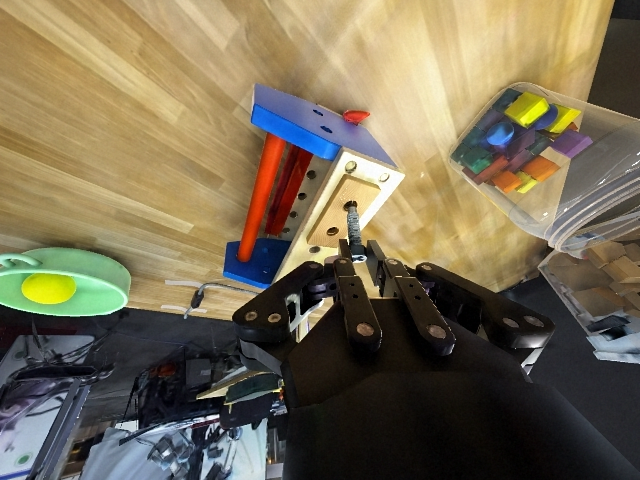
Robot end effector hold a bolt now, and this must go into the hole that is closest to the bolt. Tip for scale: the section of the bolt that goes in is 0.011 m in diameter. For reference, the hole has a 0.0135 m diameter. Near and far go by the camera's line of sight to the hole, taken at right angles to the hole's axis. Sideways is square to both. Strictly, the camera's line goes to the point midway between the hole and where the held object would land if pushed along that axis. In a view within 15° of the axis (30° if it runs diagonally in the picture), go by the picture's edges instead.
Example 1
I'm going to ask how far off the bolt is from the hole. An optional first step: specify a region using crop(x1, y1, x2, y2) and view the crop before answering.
crop(310, 180, 410, 280)
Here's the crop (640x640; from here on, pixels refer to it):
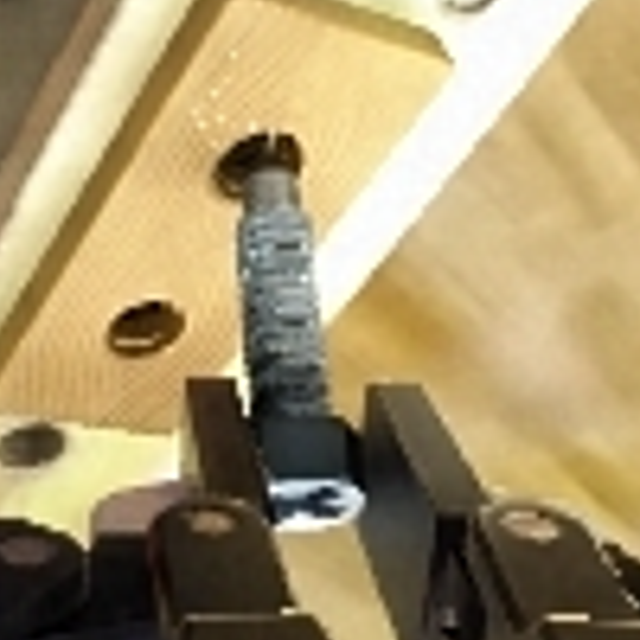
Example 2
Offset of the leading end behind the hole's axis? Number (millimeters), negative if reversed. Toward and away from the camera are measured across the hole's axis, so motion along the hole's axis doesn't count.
0.4
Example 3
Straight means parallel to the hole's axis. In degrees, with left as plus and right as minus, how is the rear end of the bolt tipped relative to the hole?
+16°
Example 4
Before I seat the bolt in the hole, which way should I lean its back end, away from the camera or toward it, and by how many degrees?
Toward the camera, by 9 degrees.
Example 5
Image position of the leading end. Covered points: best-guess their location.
(269, 182)
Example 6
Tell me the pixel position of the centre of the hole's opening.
(259, 168)
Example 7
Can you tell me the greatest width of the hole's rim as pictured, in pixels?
92
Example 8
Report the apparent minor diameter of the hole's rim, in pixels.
64
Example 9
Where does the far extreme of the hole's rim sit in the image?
(272, 196)
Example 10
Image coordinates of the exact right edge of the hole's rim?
(301, 148)
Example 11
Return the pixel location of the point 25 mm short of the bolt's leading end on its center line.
(282, 331)
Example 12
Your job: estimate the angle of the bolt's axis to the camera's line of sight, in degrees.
57
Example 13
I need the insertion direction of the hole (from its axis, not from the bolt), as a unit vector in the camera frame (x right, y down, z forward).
[-0.19, -0.75, 0.63]
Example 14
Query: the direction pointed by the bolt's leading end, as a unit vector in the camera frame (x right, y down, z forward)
[-0.01, -0.91, 0.42]
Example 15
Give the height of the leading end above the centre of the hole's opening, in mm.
3.1
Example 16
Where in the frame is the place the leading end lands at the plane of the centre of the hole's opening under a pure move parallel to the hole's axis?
(263, 168)
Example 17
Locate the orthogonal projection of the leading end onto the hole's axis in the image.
(265, 181)
